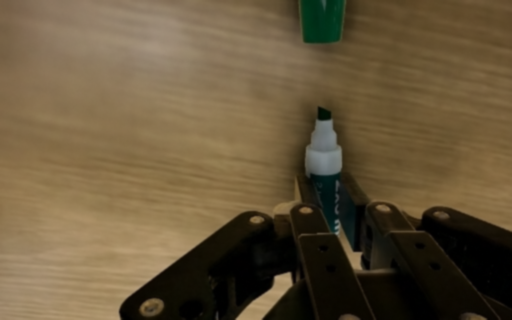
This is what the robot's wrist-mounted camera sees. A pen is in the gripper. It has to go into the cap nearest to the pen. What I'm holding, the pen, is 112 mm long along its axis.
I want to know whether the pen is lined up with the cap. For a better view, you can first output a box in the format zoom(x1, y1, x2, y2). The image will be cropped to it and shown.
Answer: zoom(250, 10, 410, 170)
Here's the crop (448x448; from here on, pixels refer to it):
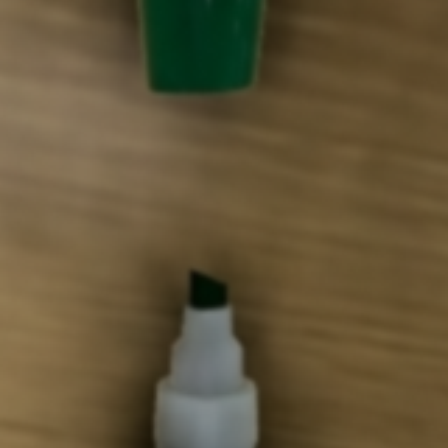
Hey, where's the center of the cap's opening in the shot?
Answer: [200, 87]
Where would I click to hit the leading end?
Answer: [202, 269]
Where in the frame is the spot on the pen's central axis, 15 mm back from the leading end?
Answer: [201, 360]
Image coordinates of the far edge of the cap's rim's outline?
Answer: [200, 82]
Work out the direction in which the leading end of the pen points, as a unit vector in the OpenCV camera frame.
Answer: [-0.05, -0.94, -0.33]
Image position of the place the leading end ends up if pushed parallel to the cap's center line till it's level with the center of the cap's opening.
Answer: [205, 85]
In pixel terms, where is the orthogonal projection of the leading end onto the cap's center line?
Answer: [198, 274]
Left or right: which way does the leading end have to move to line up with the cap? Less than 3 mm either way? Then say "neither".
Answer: neither
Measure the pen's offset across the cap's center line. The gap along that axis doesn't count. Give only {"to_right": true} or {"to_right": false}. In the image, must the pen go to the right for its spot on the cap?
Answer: {"to_right": false}
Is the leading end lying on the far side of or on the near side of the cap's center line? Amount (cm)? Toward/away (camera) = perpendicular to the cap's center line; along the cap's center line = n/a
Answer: Hard to tell from this view: probably between 0.60 cm to the near side and 1.00 cm to the far side. A closer look or another angle would help.
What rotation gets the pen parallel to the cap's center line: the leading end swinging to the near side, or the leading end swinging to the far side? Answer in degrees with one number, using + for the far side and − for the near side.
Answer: -6
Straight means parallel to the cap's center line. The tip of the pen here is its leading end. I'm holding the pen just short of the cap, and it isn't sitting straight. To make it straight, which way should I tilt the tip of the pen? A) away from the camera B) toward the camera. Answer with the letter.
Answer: B
